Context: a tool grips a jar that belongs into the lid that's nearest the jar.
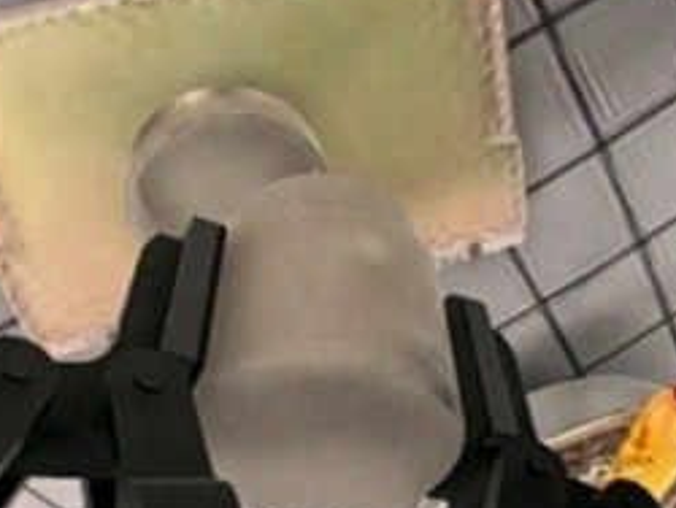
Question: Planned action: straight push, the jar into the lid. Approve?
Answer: No. Tilt the jar's back end 10° right, pivoting on its leading end. Move the jar 17.5 mm left and 7.0 mm to the near side. Then slide it straight in.
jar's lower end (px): (320, 252)
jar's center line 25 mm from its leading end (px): (320, 335)
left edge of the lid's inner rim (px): (136, 219)
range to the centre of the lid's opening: 18.0 cm
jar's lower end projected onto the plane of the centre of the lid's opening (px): (309, 212)
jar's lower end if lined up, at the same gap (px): (234, 243)
